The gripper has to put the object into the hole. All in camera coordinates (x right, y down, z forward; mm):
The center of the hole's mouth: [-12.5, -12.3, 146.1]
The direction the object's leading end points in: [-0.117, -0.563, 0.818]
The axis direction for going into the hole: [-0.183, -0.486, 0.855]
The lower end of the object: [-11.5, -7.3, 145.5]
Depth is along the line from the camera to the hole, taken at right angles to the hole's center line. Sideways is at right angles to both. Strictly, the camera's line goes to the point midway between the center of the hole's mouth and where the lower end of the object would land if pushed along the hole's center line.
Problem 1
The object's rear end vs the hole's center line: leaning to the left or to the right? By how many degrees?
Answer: 5° left
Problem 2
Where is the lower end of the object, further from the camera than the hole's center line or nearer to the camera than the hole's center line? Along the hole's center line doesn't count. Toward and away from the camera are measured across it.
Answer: Further
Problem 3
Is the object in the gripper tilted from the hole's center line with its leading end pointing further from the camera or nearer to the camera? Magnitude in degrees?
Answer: 4° nearer
